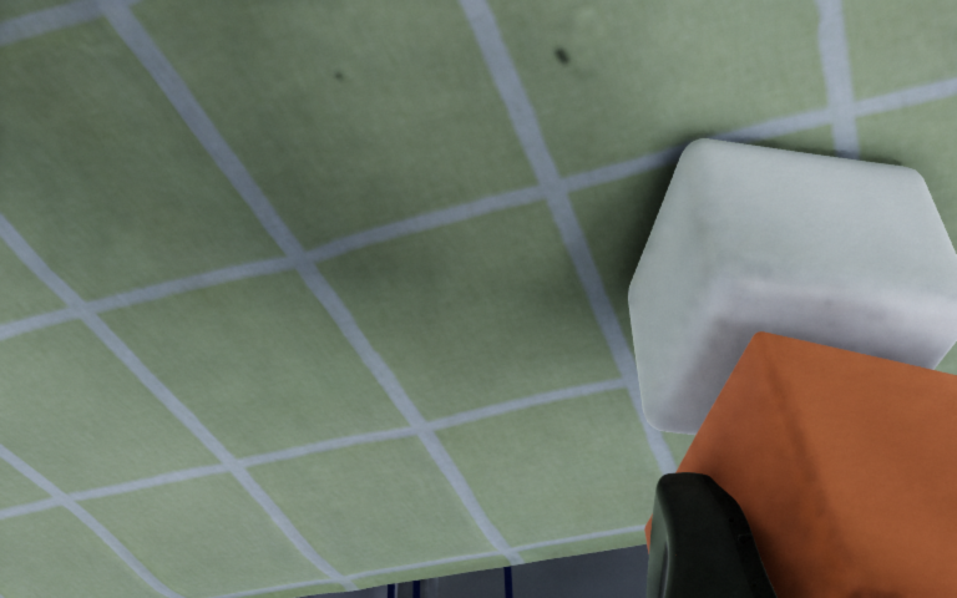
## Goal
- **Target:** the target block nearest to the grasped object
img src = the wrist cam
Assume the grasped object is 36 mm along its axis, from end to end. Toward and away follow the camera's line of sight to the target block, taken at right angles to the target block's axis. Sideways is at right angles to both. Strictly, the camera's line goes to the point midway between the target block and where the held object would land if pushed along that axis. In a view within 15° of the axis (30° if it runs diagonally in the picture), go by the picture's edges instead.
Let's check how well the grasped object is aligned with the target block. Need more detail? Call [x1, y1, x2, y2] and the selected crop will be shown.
[417, 58, 957, 598]
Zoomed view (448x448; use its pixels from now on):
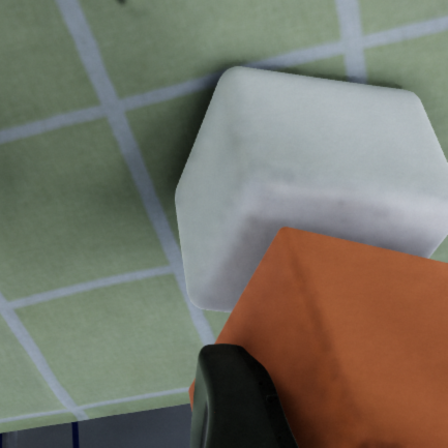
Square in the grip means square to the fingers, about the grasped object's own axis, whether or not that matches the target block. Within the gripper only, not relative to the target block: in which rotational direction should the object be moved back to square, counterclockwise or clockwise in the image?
Counterclockwise
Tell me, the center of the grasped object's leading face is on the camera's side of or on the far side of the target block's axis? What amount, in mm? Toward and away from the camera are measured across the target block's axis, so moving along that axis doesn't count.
Far side, 4.8 mm
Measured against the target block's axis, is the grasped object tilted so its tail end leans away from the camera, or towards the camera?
Towards
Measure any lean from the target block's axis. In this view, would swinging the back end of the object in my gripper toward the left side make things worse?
No
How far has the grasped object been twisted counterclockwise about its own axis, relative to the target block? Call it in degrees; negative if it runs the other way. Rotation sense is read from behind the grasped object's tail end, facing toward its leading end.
-6
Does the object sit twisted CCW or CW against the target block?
It sits twisted 6° CW.
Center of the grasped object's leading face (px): (336, 333)
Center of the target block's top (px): (320, 267)
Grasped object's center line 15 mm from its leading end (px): (367, 414)
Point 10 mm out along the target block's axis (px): (334, 321)
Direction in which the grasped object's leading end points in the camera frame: [-0.01, -0.61, 0.80]
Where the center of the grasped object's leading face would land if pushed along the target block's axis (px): (324, 285)
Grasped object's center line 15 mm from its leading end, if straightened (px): (360, 425)
